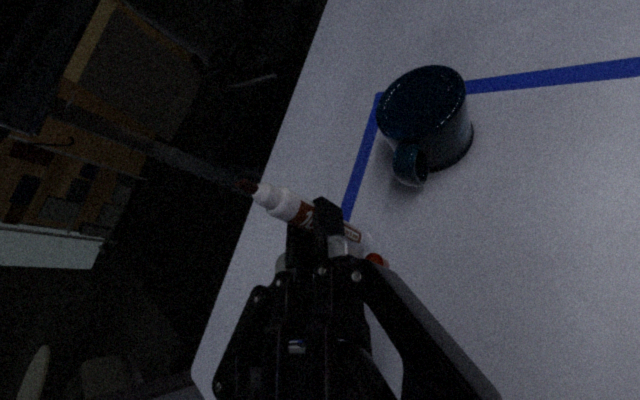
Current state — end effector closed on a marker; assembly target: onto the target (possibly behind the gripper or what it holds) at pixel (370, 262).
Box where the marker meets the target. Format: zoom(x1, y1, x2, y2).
zoom(320, 200, 420, 300)
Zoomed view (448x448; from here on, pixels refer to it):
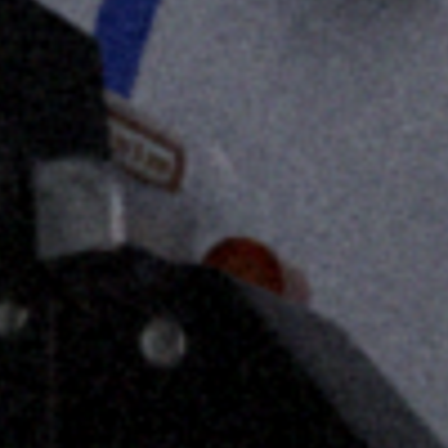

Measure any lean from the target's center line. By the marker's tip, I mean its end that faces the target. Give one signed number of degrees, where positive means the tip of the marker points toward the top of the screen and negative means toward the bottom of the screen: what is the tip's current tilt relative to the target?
-4

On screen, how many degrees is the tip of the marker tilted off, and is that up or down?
4°, down

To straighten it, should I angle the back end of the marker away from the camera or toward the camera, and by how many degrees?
Toward the camera, 7 degrees

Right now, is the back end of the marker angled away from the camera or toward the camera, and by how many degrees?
Away from the camera, 7 degrees

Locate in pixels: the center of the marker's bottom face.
(192, 193)

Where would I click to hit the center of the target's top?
(227, 281)

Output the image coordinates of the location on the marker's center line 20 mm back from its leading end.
(131, 162)

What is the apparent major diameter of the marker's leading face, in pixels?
102 px

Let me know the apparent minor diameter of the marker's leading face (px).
87 px

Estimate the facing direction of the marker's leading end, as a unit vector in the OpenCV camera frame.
[0.63, 0.38, 0.68]

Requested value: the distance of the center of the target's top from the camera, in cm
21.5 cm

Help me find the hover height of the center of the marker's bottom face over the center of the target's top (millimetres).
28.2 mm

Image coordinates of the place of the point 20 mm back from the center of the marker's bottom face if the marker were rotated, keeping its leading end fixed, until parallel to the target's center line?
(140, 174)

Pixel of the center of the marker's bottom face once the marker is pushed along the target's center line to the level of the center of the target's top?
(252, 214)

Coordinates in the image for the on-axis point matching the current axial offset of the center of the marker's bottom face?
(164, 267)
